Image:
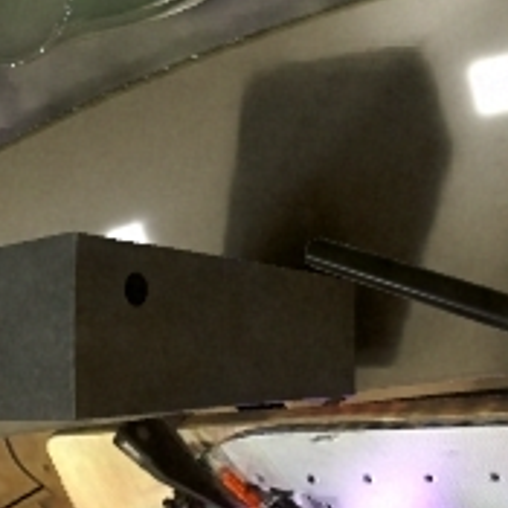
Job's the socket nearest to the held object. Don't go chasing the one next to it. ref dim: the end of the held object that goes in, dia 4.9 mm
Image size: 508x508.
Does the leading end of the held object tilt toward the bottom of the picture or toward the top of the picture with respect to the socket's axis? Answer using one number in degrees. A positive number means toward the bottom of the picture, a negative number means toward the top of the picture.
-17
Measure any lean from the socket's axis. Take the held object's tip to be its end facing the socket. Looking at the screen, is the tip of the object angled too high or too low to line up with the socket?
Too high
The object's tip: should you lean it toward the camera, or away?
toward
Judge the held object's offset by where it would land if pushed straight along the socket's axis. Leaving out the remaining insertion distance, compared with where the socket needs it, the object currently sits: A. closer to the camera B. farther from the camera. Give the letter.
B
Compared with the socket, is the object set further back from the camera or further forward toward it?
Further back
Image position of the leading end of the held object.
(311, 250)
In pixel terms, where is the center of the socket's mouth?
(136, 289)
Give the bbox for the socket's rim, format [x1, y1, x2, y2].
[124, 271, 147, 307]
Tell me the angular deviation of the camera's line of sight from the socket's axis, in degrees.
46
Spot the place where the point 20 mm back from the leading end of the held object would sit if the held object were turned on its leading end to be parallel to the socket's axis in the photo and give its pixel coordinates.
(428, 240)
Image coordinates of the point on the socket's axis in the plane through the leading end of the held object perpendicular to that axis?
(288, 274)
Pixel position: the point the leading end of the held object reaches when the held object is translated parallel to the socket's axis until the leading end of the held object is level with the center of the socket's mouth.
(161, 267)
